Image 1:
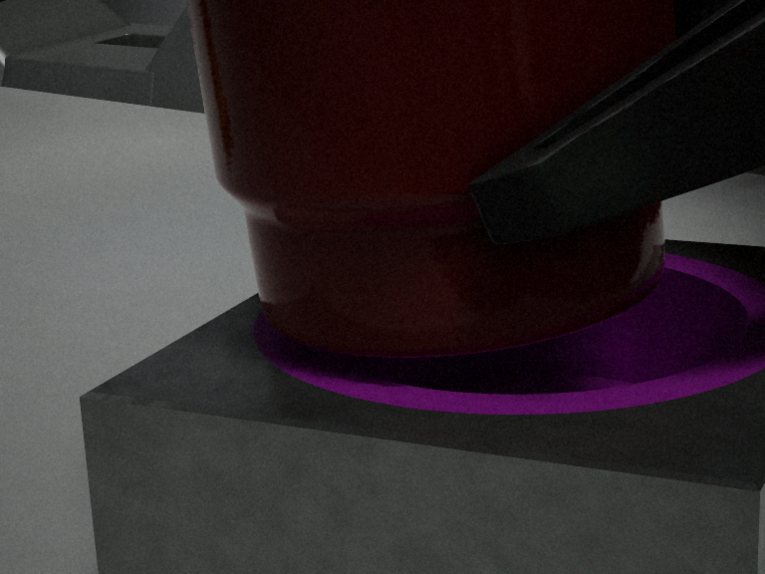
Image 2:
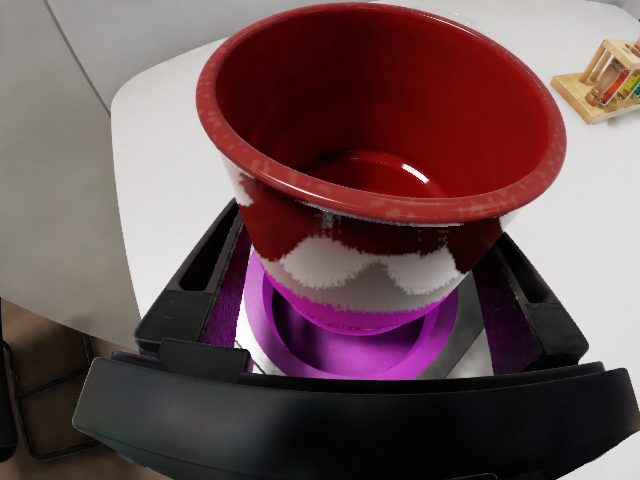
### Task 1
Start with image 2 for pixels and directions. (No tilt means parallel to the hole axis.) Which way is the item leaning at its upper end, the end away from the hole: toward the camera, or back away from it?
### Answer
Back away from it
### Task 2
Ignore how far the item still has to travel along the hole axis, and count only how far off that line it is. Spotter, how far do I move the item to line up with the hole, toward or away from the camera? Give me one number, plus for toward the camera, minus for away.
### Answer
+10.5 mm
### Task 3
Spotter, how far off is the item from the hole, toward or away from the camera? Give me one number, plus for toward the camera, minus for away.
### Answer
-10.5 mm
